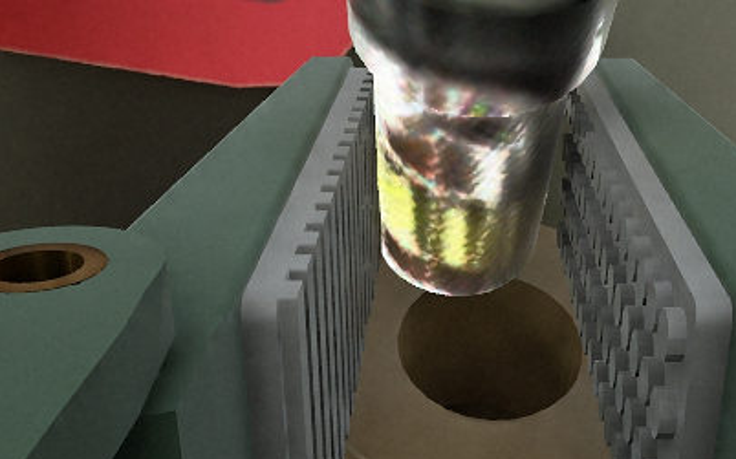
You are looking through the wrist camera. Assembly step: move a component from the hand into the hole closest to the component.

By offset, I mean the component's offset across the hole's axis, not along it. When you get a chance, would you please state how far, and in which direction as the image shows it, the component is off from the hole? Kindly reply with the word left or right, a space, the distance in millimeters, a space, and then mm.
left 6 mm

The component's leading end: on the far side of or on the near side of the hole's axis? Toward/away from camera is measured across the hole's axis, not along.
Near side

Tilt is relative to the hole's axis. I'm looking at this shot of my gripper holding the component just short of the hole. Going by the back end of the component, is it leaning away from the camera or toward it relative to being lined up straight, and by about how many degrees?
Toward the camera, 7°

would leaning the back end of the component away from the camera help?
yes

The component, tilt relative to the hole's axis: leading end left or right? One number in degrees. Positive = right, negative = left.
-1

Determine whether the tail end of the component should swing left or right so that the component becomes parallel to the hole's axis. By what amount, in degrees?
Left, 1°
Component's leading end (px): (456, 228)
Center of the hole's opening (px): (489, 343)
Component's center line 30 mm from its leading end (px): (473, 42)
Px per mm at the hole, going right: 7.0

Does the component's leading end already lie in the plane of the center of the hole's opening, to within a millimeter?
No
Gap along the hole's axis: 22 mm
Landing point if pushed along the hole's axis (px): (449, 343)
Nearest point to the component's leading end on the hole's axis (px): (501, 229)
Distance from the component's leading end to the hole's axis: 6 mm
